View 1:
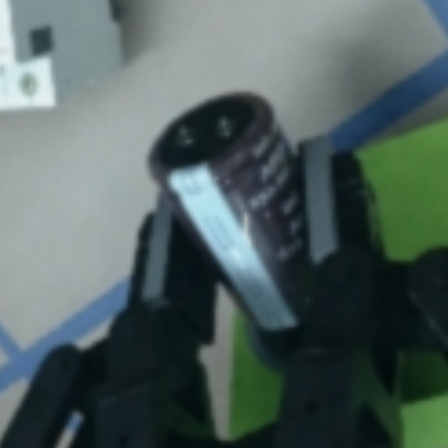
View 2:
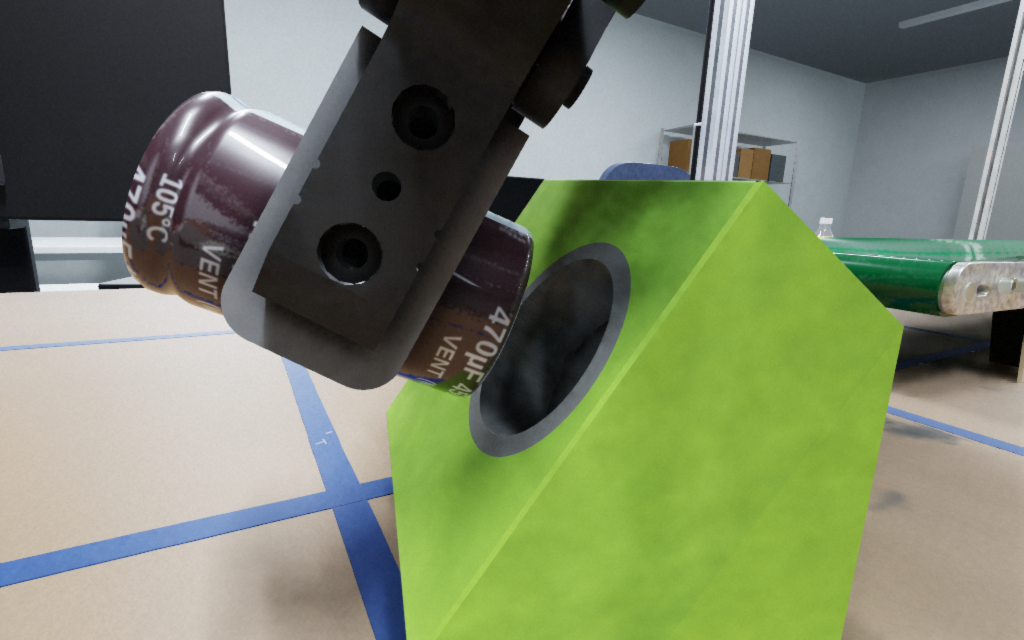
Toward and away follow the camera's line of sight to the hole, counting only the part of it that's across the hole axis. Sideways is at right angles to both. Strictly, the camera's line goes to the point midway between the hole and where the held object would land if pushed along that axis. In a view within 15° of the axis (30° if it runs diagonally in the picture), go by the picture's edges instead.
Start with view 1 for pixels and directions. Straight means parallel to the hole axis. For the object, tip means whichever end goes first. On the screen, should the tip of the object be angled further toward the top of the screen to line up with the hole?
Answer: Yes
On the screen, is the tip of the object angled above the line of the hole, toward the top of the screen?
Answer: No
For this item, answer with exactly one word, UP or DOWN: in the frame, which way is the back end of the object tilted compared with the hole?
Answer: UP
